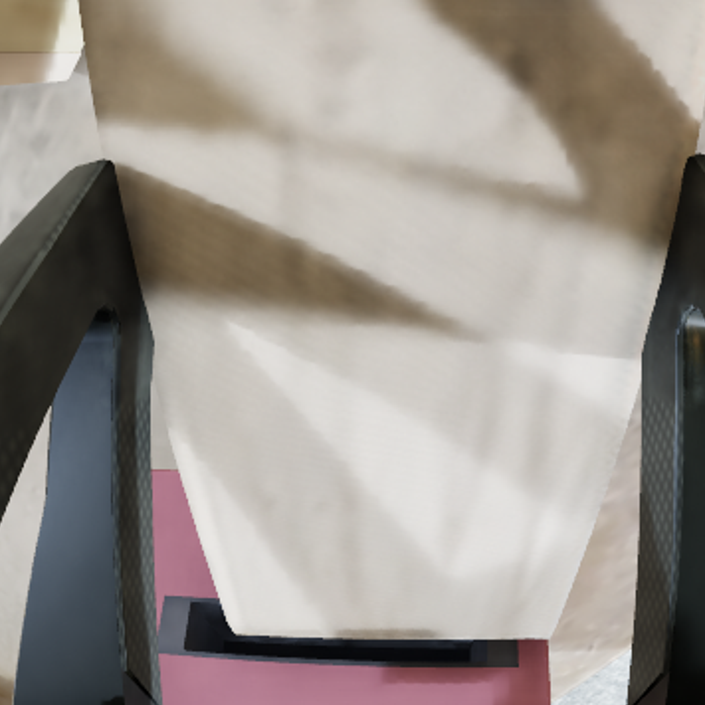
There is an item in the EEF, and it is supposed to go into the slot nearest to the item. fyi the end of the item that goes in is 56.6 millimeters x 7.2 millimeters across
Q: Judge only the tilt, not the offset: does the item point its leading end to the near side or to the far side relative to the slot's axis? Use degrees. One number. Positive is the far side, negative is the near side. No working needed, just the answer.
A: -15.9
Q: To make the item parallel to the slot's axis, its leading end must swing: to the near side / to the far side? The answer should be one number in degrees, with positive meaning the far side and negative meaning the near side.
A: 15.9
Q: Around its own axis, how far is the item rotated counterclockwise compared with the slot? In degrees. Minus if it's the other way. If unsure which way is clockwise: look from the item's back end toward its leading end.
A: 0.6
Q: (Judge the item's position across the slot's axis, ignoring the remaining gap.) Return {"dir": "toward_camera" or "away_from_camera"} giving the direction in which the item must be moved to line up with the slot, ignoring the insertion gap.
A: {"dir": "away_from_camera"}
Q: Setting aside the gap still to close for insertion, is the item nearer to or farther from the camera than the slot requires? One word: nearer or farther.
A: nearer
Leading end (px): [393, 623]
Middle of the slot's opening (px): [333, 633]
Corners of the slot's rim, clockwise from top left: [190, 601], [486, 610], [488, 662], [183, 650]
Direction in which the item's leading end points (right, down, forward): [0.02, 0.73, 0.68]
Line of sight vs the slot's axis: 17.2°
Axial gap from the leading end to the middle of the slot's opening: 12.1 mm
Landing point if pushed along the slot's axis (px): [393, 642]
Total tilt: 16.2°
